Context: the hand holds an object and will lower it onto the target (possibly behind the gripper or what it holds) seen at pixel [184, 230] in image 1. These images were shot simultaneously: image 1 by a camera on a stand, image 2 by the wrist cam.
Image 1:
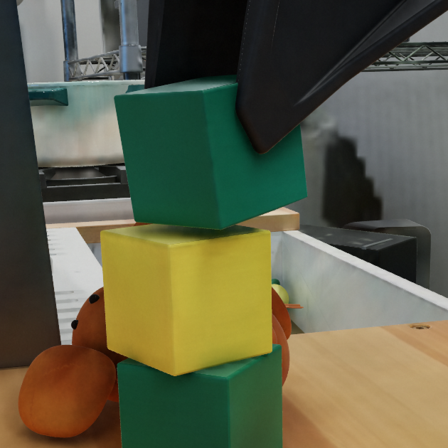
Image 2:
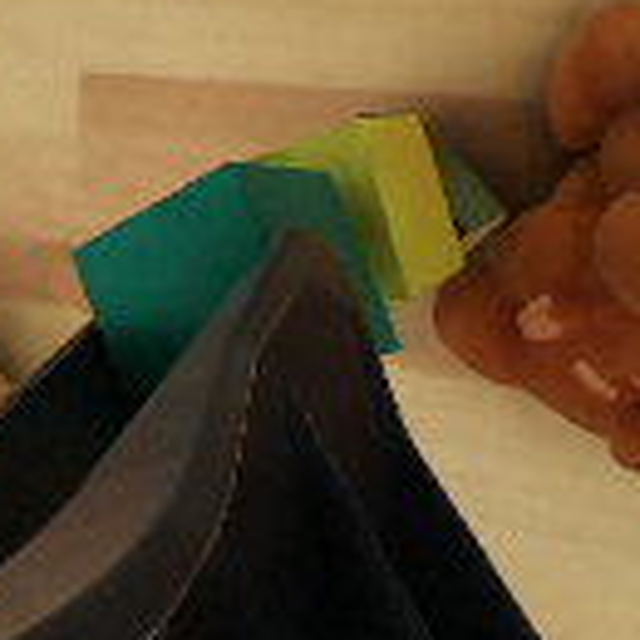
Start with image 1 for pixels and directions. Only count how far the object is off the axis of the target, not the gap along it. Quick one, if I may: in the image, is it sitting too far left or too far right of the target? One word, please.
right
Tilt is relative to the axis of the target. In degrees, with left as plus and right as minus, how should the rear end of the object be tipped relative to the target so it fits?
-6.2°
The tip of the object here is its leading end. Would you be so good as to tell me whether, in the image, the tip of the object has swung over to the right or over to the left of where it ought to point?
It has swung 6.2° over to the right.
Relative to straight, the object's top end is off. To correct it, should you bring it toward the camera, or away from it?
away
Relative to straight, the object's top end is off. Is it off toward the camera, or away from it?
toward
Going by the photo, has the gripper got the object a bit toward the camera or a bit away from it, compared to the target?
A bit away from the camera, 2.3 mm.
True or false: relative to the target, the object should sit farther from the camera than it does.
False
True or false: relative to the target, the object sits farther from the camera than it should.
True
